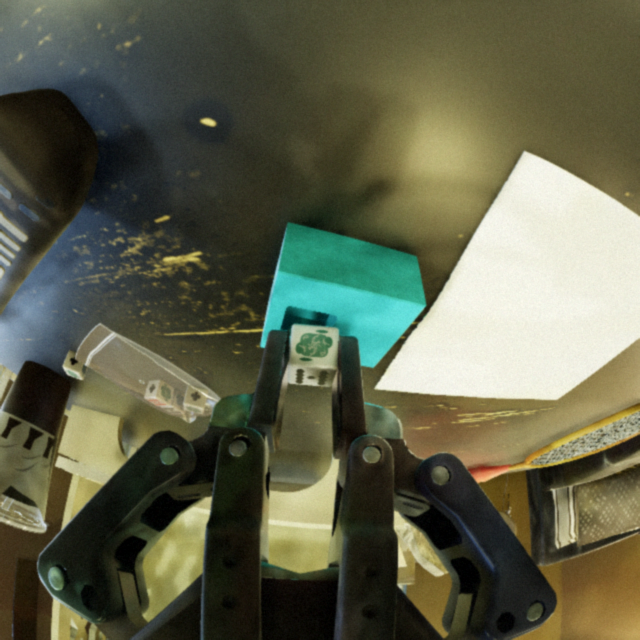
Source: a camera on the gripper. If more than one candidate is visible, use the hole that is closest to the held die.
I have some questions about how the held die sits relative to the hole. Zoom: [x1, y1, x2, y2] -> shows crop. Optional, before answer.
[250, 280, 380, 410]
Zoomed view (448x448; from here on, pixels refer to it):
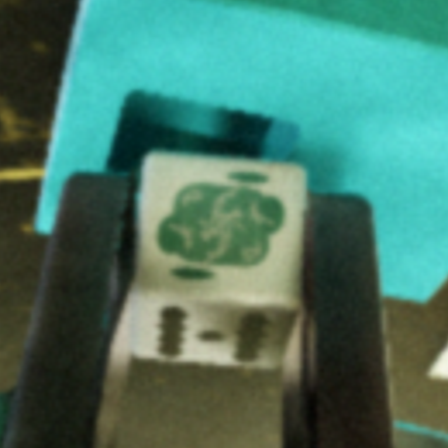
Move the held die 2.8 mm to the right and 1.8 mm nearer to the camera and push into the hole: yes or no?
No. That move goes the wrong way. Tilt the held die's rear end 3° nearer to the camera, pivoting on its leading end. Twist it 9° clockwise, as seen from its rear end. Shift the held die 2.8 mm to the left and 1.8 mm nearer to the camera. Then push it straight in.
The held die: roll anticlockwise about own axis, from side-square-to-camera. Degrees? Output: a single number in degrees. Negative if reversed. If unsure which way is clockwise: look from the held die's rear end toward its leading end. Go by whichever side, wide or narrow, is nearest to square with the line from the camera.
-3
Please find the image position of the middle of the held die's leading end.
(220, 192)
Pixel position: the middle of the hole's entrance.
(197, 156)
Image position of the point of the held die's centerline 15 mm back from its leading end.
(213, 326)
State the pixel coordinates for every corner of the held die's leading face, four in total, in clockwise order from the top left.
(145, 144), (309, 158), (288, 235), (141, 222)
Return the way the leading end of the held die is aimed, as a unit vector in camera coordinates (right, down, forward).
[0.04, -0.84, 0.55]
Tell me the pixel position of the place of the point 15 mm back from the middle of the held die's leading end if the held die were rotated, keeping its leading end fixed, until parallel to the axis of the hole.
(210, 322)
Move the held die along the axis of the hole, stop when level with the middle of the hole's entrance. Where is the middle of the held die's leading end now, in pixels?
(222, 168)
